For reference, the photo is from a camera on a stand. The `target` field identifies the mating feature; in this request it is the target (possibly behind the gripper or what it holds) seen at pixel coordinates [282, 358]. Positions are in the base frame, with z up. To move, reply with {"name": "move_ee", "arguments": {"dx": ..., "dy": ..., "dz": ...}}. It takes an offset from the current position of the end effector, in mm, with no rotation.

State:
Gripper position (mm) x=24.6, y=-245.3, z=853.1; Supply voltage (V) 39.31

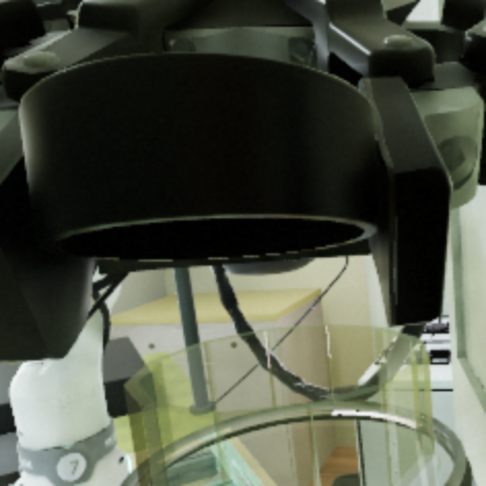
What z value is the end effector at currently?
853.1 mm
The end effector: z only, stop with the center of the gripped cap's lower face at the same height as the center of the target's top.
{"name": "move_ee", "arguments": {"dx": 0.0, "dy": 0.0, "dz": -12.8}}
